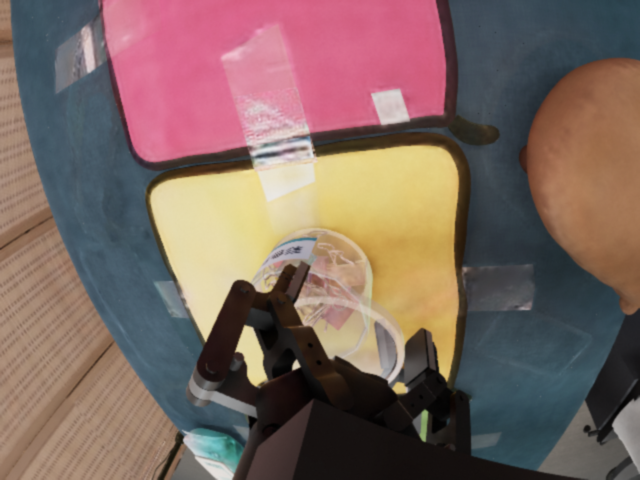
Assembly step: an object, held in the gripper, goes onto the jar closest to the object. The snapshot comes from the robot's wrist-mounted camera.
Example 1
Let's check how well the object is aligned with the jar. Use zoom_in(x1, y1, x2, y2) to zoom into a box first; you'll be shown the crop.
zoom_in(220, 160, 510, 450)
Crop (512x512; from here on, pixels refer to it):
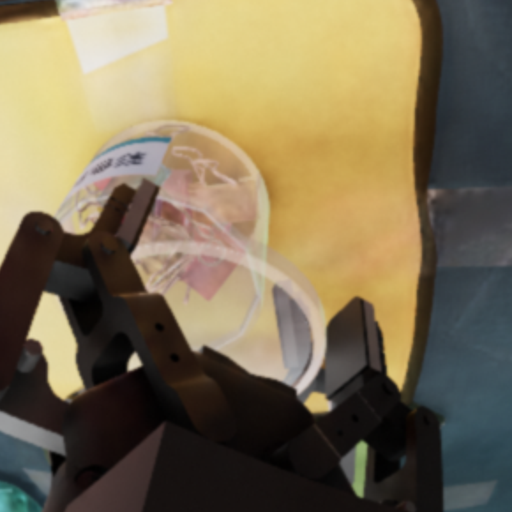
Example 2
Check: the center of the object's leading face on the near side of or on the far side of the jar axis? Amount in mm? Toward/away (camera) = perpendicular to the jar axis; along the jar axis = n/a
Far side, 3.1 mm
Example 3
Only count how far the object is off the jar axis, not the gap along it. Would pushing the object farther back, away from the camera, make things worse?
Yes
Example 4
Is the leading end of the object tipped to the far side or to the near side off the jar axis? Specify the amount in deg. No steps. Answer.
Near side, 0.3°
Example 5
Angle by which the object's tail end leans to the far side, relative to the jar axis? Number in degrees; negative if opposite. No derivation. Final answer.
0.3
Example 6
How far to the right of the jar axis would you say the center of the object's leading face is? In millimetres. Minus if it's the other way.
23.8
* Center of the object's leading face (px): [198, 327]
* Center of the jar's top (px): [148, 286]
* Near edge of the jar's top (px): [168, 196]
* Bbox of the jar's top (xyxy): [44, 192, 259, 360]
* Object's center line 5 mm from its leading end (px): [196, 336]
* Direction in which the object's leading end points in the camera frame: [0.18, -0.44, 0.88]
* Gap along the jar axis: 12.7 mm
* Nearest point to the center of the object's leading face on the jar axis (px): [141, 307]
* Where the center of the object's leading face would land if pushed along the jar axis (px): [202, 306]
